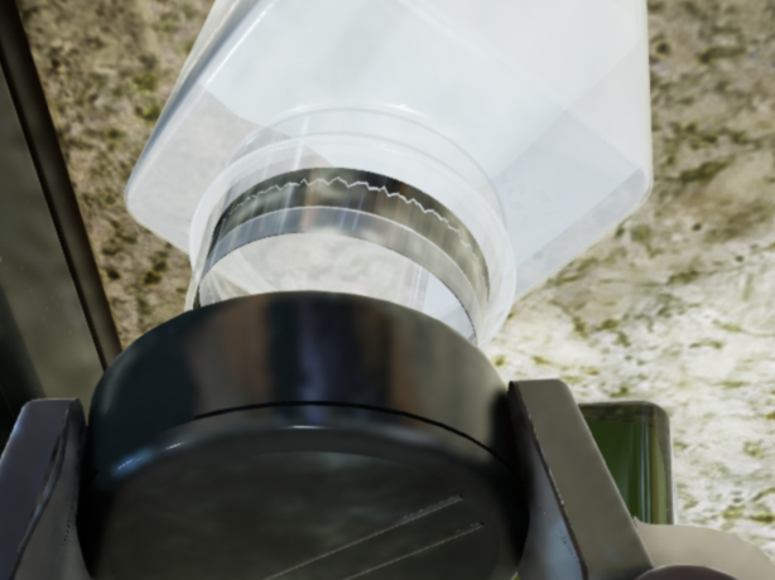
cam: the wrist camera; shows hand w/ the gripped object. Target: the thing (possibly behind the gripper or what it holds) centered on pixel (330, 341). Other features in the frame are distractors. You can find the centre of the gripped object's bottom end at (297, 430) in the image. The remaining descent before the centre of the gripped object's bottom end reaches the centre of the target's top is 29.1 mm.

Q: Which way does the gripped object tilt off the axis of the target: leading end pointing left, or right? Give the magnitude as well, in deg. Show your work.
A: Leading end at (297, 430)
10 mm back along its center line: (299, 494)
If it were straight, that would be at (281, 491)
The difference has a component of 17.7 px right
At about 7.97 px/mm, that's 17.7 / 7.97 = 2.2 mm
Its tail end leans asin(2.2 / 10) = 13° that way, so its leading end points left
=> 13° left
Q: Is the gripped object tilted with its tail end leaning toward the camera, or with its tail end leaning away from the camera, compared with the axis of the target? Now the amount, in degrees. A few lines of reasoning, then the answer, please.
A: If it were straight, the gripped object would be seen about 53° from end-on
It's seen about 54° from end-on
Its tail end leans 54 - 53 = 1° away from the camera, so its leading end points toward the camera
=> 1° away
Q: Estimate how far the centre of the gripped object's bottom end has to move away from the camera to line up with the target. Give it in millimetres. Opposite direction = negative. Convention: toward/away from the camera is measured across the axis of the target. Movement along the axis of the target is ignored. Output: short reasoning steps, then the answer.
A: Leading end at (297, 430), target at (330, 341)
Gap along the axis ≈ 29.1 mm
Pushed straight on, it lands at (335, 279)
Its miss has a component of 61.6 px toward the camera
Scale that way ≈ 4.45 px/mm
Offset = 61.6 / 4.45 = 13.8 mm
=> 13.8
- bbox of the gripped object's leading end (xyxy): [91, 286, 508, 534]
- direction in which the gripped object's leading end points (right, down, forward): [0.02, -0.77, 0.64]
